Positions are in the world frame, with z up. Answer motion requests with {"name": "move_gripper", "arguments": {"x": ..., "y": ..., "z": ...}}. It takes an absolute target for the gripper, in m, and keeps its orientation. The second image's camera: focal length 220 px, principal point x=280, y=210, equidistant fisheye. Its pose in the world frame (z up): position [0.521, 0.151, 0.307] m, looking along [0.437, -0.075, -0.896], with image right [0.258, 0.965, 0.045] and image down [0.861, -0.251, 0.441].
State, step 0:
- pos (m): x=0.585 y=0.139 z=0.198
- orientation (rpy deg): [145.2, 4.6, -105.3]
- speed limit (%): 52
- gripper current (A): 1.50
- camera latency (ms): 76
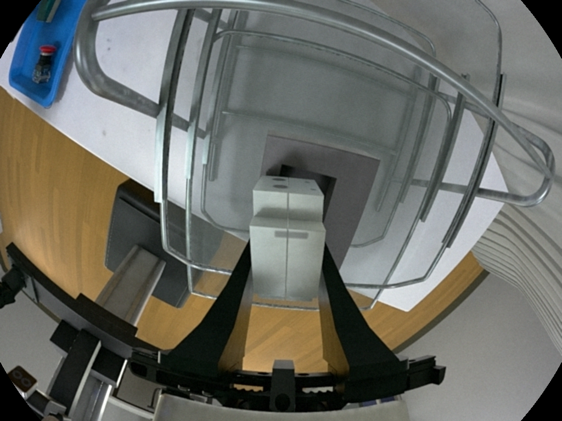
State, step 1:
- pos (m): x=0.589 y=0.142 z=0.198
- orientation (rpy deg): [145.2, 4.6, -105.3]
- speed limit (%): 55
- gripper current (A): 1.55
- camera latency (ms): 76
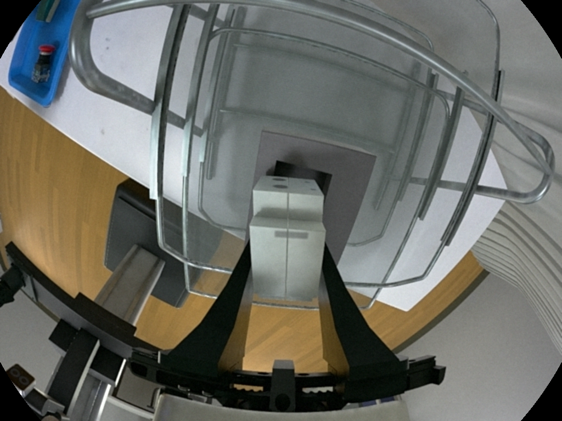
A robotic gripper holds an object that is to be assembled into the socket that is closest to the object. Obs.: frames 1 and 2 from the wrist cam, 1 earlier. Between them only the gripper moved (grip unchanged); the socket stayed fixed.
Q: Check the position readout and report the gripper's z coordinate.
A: 0.198
